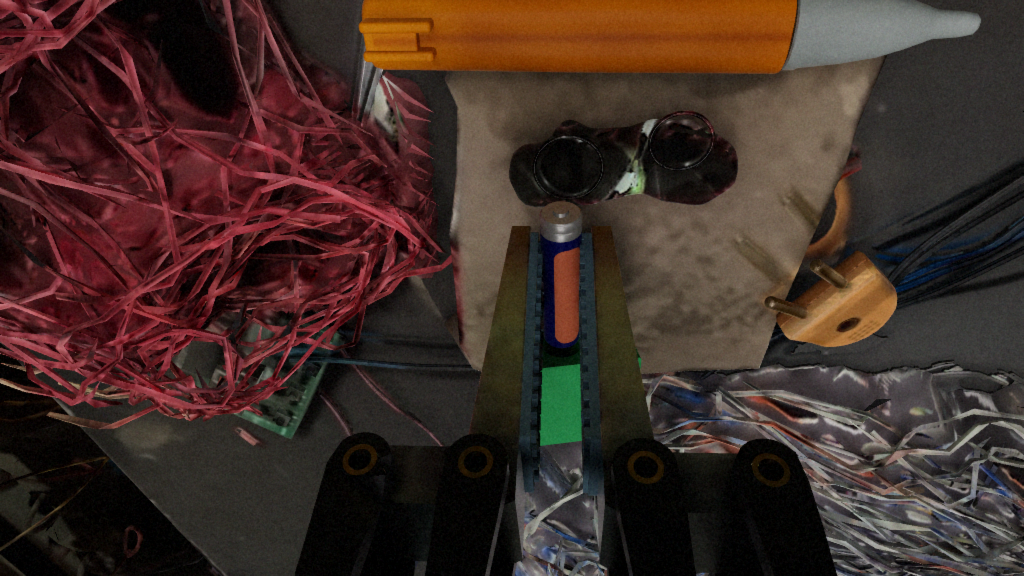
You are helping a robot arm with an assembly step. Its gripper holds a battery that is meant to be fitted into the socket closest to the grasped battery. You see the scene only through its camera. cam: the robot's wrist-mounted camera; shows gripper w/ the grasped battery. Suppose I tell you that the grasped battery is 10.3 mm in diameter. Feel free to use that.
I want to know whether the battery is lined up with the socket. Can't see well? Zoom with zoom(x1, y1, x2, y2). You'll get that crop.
zoom(480, 200, 660, 380)
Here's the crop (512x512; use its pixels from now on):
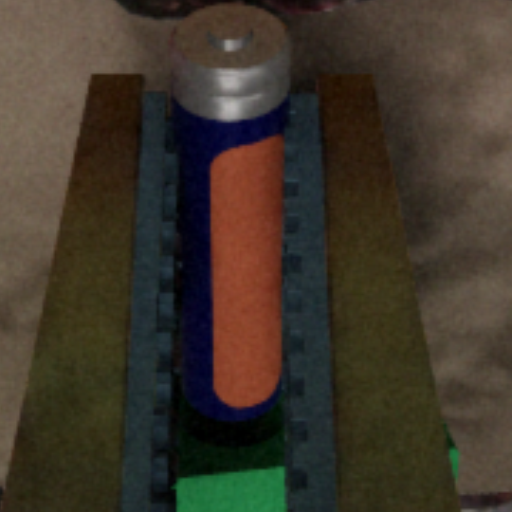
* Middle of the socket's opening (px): (231, 412)
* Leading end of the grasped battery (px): (232, 386)
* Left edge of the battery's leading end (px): (181, 385)
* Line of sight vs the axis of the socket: 51°
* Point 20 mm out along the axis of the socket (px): (235, 251)
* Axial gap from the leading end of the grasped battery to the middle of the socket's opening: 5.0 mm
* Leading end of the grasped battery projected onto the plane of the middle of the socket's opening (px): (231, 424)

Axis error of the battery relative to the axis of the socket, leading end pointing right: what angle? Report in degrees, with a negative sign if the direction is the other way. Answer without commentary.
1

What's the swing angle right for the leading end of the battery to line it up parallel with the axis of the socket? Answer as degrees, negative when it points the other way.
-1

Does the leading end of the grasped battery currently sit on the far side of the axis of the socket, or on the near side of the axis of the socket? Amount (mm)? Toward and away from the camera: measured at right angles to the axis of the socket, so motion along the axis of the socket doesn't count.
Near side, 2.0 mm

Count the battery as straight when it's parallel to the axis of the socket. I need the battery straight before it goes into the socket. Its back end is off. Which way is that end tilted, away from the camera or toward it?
Toward the camera.
